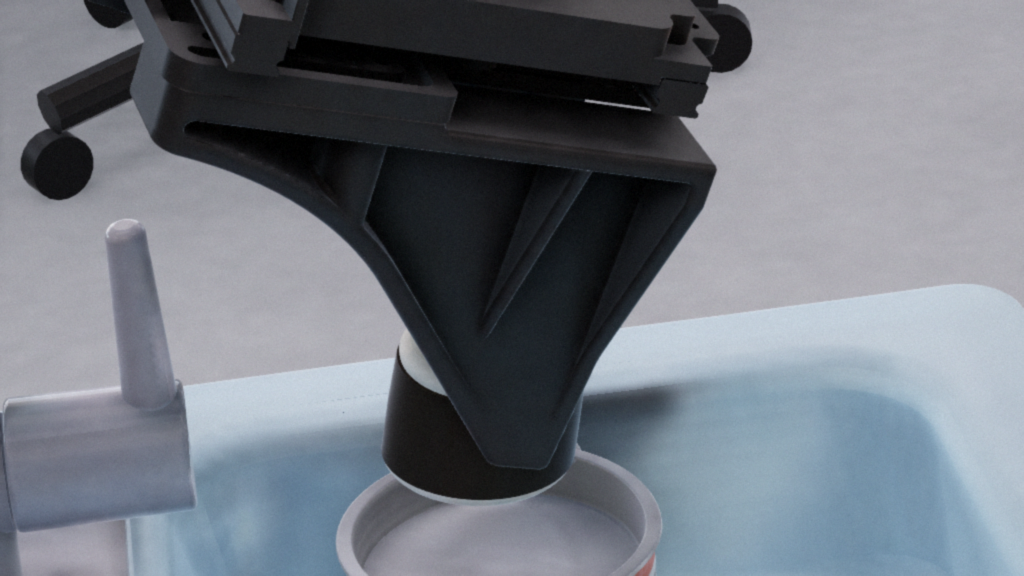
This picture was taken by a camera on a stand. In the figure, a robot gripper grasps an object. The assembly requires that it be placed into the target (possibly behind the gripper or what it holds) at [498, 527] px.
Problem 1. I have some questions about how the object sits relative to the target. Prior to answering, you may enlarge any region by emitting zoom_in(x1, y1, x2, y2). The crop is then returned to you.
zoom_in(320, 36, 860, 576)
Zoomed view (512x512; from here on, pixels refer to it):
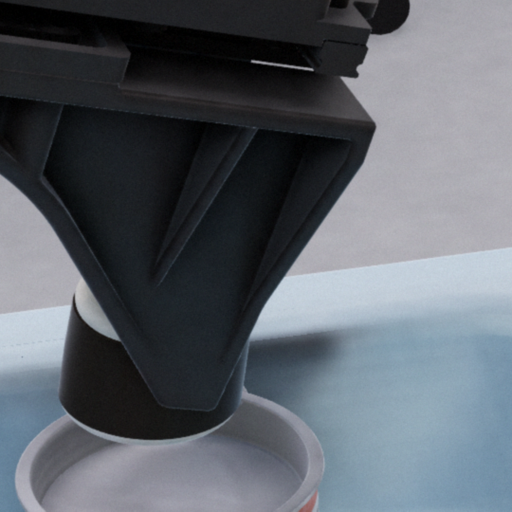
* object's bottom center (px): [146, 411]
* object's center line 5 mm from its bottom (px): [149, 391]
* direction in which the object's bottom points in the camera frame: [-0.11, 0.85, 0.52]
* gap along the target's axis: 25.7 mm
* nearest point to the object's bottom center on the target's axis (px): [160, 363]
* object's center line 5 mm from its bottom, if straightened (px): [145, 391]
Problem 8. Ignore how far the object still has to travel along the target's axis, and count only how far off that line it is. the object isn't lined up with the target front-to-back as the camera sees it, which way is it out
forward, toward the camera
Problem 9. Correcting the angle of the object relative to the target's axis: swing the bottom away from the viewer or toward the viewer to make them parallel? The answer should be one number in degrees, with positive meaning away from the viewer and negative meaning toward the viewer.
-4
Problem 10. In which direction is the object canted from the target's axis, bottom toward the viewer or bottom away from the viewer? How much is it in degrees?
4° away
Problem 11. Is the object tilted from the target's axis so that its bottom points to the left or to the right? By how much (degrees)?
10° left
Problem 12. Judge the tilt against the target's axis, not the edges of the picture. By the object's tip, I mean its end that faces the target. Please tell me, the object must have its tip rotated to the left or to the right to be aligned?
To the right.
